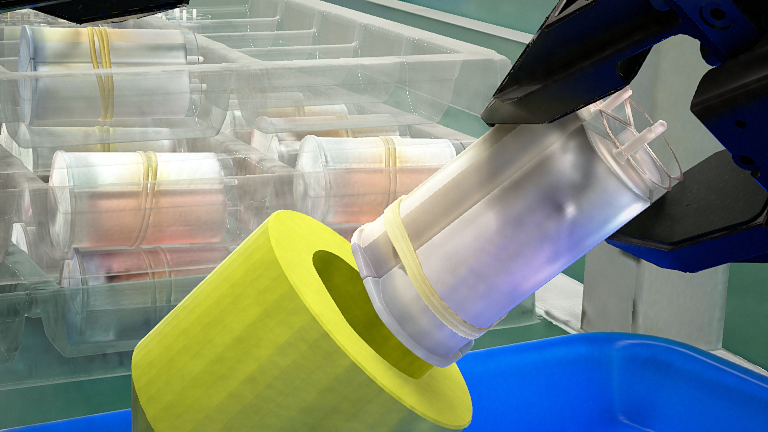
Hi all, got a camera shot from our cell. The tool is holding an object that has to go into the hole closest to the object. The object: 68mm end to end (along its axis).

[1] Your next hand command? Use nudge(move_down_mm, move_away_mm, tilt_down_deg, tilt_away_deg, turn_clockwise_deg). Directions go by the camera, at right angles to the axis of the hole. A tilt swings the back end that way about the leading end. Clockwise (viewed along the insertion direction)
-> nudge(-2.6, 3.1, -5, 10, 0)
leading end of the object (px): [410, 297]
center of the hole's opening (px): [374, 315]
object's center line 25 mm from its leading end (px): [493, 233]
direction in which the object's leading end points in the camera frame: [-0.71, 0.57, 0.40]
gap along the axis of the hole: 10.0 mm
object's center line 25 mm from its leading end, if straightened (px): [491, 222]
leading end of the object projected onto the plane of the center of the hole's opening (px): [379, 326]
